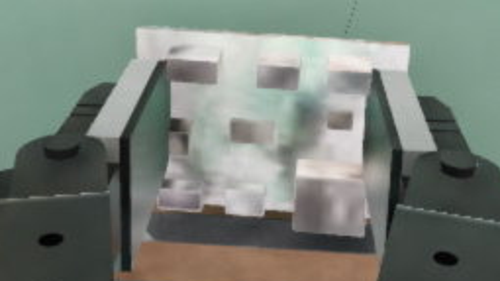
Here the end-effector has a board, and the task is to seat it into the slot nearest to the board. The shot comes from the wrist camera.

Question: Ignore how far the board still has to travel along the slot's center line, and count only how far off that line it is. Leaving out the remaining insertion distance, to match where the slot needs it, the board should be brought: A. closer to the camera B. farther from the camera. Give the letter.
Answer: A

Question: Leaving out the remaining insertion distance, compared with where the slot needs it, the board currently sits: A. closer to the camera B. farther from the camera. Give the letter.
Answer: B

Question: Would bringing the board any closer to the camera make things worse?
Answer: No

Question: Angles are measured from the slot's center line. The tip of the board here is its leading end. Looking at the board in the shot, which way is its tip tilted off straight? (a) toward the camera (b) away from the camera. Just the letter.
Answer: b
